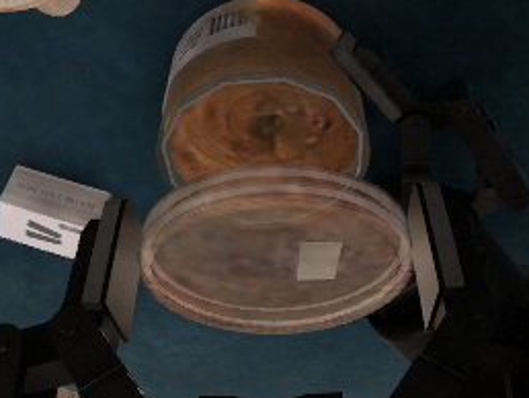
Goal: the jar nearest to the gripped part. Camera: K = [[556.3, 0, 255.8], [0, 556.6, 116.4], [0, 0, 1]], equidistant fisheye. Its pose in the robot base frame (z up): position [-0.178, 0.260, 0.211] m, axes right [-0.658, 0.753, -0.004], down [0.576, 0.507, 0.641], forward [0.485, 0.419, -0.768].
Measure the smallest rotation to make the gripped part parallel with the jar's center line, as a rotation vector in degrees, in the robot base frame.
[3, -4, 0]
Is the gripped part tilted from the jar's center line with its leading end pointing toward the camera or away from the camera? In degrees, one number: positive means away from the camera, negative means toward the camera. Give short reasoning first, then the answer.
Leading end at (275, 249)
10 mm back along its center line: (276, 276)
If it were straight, that would be at (276, 275)
The difference has a component of 1.5 px away from the camera
At about 1.76 px/mm, that's 1.5 / 1.76 = 0.9 mm
Its tail end leans asin(0.9 / 10) = 5° that way, so its leading end points toward the camera
Final answer: -5
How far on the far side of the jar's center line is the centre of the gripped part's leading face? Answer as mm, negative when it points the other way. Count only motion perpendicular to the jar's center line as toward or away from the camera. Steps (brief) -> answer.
Leading end at (275, 249), jar at (263, 160)
Gap along the axis ≈ 47.0 mm
Pushed straight on, it lands at (273, 150)
Its miss has a component of 9.4 px toward the camera
Scale that way ≈ 1.87 px/mm
Offset = 9.4 / 1.87 = 5.0 mm
Final answer: -5.0
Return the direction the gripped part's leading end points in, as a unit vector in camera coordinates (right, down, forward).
[0.01, -0.70, 0.71]
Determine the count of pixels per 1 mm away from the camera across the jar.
1.8
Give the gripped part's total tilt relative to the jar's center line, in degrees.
5°
